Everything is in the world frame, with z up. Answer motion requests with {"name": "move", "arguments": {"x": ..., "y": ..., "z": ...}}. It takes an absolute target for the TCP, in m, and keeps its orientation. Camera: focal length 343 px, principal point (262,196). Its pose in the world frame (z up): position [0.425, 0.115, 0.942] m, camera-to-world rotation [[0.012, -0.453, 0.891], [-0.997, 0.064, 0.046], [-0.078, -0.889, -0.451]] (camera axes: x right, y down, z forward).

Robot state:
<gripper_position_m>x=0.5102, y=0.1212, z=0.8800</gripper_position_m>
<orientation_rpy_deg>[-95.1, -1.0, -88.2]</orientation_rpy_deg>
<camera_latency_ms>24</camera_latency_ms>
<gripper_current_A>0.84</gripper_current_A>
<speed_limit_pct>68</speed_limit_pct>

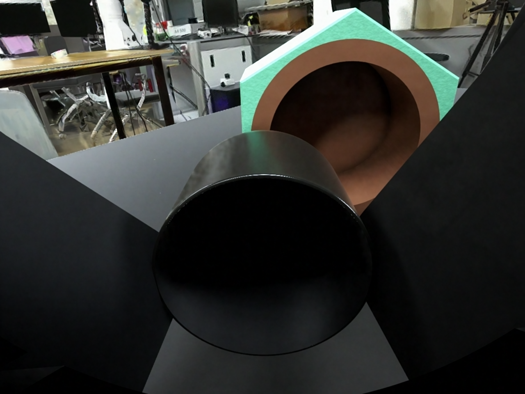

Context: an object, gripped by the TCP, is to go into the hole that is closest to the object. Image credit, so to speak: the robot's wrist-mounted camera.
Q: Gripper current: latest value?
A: 0.84 A
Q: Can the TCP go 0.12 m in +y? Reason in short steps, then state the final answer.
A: Now at x=0.5102, y=0.1212, z=0.8800
Move by x=0.0000, y=0.1200, z=0.0000
x: 0.5102 + 0.0000 = 0.5102
y: 0.1212 + 0.1200 = 0.2412
z: 0.8800 + 0.0000 = 0.8800
Final answer: {"name": "move", "arguments": {"x": 0.5102, "y": 0.2412, "z": 0.8800}}
